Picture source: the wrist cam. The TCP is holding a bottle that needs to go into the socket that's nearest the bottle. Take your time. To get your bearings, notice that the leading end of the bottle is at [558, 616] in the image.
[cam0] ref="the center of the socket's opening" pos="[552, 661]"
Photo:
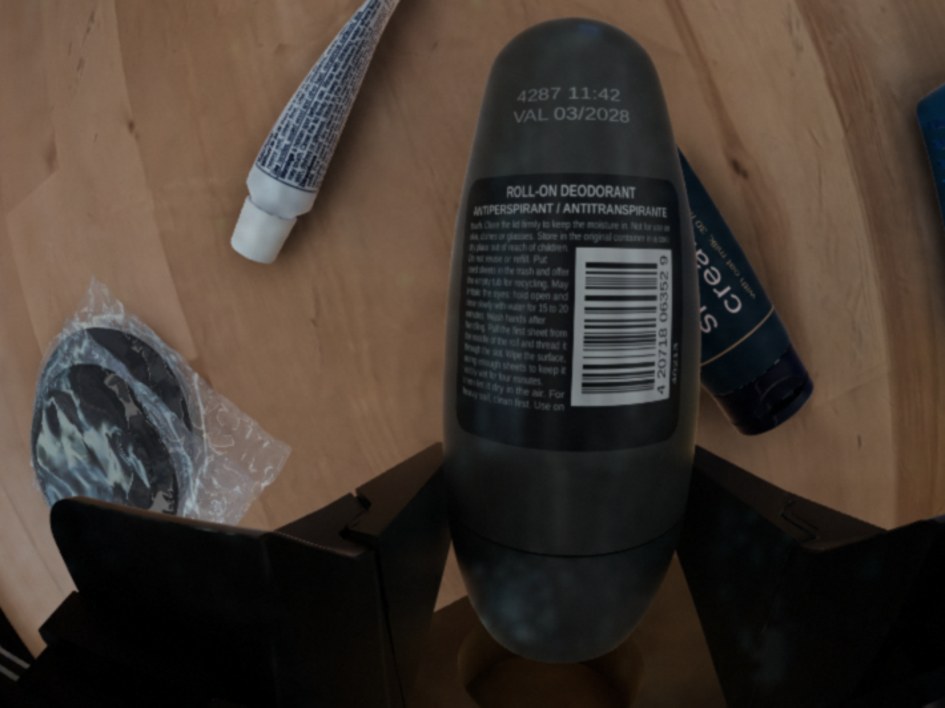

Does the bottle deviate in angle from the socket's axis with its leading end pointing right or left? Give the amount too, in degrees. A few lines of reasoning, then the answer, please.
Leading end at [558, 616]
50 mm back along its center line: [570, 389]
If it were straight, that would be at [587, 391]
The difference has a component of 17.1 px left
At about 5.81 px/mm, that's 17.1 / 5.81 = 2.9 mm
Its back end leans asin(2.9 / 50) = 3° that way, so its leading end points right
Answer: Right, 3 degrees

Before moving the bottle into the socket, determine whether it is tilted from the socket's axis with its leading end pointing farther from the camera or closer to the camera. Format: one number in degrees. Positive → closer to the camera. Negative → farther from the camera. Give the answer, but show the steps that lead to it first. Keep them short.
Leading end at [558, 616]
50 mm back along its center line: [570, 389]
If it were straight, that would be at [587, 391]
The difference has a component of 1.7 px farther from the camera
At about 1.69 px/mm, that's 1.7 / 1.69 = 1.0 mm
Its back end leans asin(1.0 / 50) = 1° that way, so its leading end points closer to the camera
Answer: 1

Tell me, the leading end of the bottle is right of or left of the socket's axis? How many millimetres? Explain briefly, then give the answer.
Leading end at [558, 616], socket at [552, 661]
Gap along the axis ≈ 18.1 mm
Pushed straight in, it lands at [550, 671]
Its miss has a component of 0.3 px left
Scale that way ≈ 4.36 px/mm
Offset = 0.3 / 4.36 = 0.1 mm
Answer: Left, 0.1 mm

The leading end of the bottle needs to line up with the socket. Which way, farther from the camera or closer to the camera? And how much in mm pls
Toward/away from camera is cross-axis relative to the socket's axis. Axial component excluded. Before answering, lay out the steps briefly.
Leading end at [558, 616], socket at [552, 661]
Gap along the axis ≈ 18.1 mm
Pushed straight in, it lands at [550, 671]
Its miss has a component of 10.0 px closer to the camera
Scale that way ≈ 3.0 px/mm
Offset = 10.0 / 3.0 = 3.3 mm
Answer: Farther, 3.3 mm
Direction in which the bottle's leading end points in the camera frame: [0.00, 0.99, 0.15]
